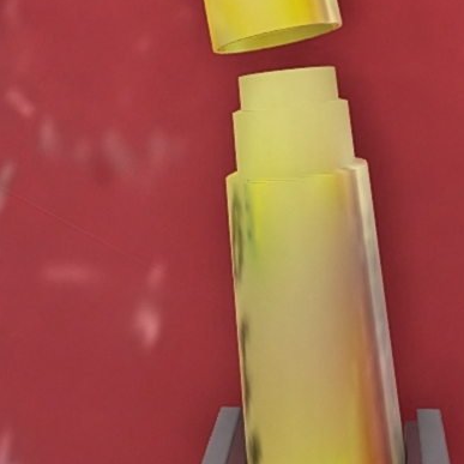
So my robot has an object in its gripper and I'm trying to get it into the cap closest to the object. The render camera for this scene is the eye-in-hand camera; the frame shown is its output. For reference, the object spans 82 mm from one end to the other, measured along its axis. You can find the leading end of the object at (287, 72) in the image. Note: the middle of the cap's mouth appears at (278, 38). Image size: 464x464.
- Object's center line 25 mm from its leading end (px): (302, 221)
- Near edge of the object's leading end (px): (286, 69)
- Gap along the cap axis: 6.6 mm
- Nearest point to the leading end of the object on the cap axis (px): (285, 73)
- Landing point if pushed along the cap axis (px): (279, 36)

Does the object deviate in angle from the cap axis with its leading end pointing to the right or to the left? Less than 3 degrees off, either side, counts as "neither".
Right

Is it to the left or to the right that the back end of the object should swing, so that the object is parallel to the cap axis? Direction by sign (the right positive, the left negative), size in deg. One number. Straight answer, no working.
6
